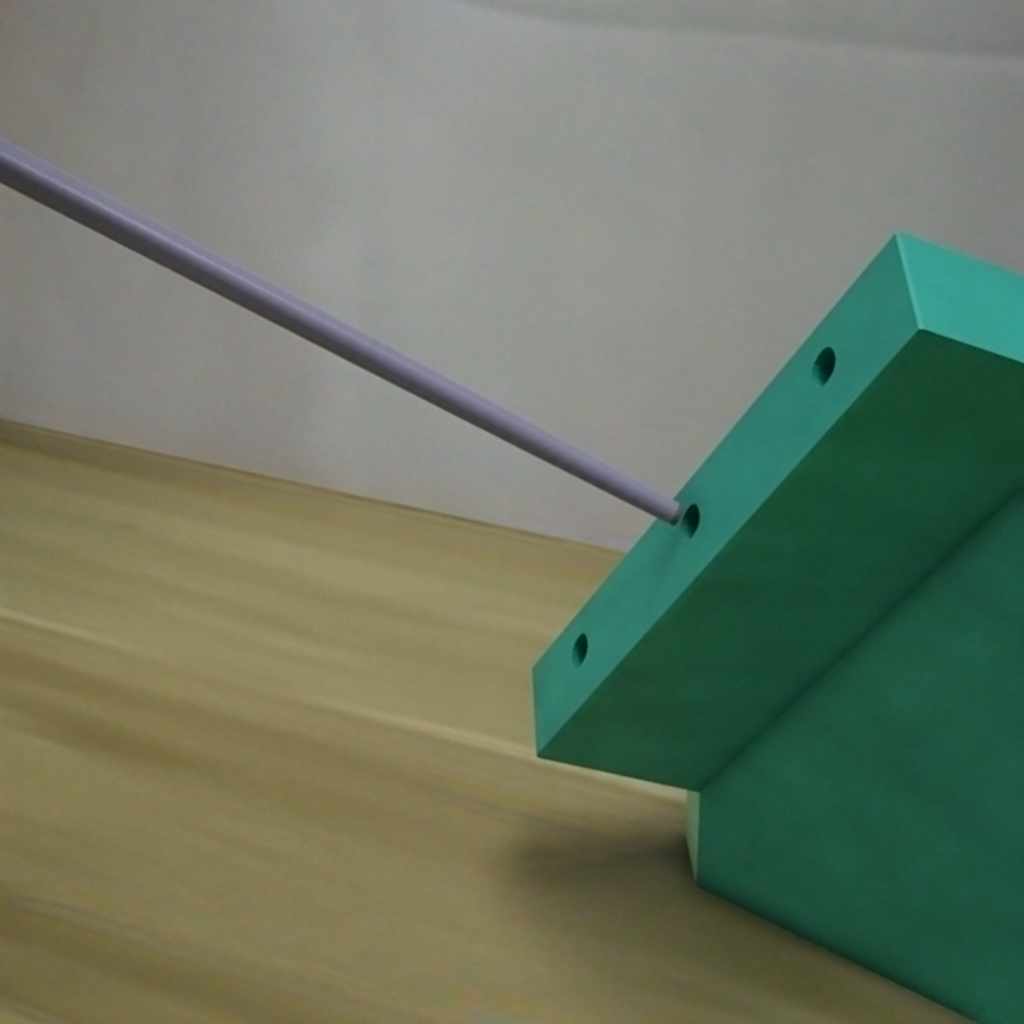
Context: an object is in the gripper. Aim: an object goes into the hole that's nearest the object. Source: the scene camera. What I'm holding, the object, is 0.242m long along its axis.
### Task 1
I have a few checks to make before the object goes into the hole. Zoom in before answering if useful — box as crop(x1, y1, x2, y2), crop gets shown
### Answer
crop(570, 420, 740, 590)
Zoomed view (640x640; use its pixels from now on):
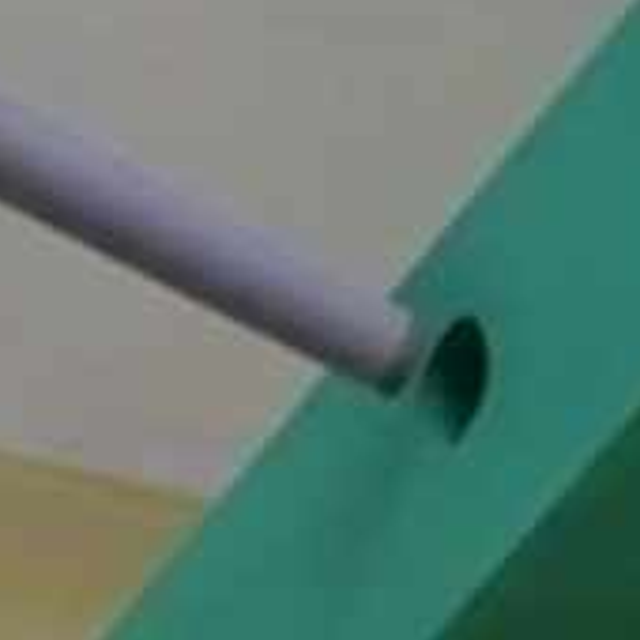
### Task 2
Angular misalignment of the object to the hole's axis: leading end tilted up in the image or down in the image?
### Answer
down
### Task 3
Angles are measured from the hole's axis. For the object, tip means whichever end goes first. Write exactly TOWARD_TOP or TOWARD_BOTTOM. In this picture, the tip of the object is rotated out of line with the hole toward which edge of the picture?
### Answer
TOWARD_BOTTOM
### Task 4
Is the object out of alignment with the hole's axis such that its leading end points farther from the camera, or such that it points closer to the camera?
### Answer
closer
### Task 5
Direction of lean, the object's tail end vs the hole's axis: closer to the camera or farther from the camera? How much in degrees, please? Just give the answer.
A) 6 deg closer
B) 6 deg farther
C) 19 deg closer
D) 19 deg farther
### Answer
D
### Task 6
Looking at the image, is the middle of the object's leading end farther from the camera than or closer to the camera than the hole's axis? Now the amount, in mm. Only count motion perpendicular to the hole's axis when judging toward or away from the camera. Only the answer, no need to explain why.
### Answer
0 mm
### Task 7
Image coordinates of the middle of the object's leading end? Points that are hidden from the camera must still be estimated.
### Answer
[413, 363]
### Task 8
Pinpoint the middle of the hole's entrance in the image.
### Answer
[452, 386]
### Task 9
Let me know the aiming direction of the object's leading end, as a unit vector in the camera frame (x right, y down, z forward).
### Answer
[0.89, 0.46, 0.04]
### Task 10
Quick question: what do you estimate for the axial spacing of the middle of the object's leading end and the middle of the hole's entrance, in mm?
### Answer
2
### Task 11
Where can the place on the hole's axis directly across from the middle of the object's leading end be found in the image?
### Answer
[412, 375]
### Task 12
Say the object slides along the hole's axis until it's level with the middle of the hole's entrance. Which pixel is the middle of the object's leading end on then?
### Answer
[452, 374]
